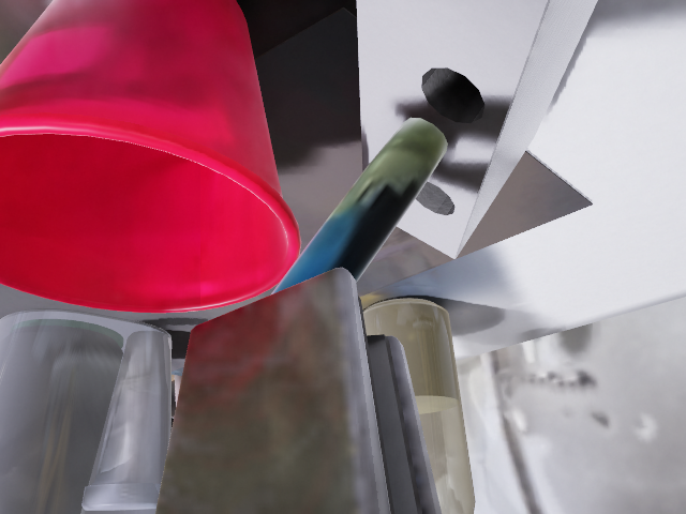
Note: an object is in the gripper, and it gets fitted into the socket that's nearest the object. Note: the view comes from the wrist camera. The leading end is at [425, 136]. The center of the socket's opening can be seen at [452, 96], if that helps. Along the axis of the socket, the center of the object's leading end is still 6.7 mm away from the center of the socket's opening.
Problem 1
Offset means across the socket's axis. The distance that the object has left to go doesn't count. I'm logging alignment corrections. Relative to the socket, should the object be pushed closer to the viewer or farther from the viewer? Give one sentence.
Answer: It should be pushed closer to the viewer.

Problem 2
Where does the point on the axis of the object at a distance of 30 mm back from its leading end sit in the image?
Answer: [335, 258]

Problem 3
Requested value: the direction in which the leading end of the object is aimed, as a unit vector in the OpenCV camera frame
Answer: [0.56, -0.77, 0.31]

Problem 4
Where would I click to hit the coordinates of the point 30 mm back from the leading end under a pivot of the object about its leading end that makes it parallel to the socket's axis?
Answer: [335, 258]

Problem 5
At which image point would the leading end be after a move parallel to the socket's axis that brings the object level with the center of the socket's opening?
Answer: [443, 112]
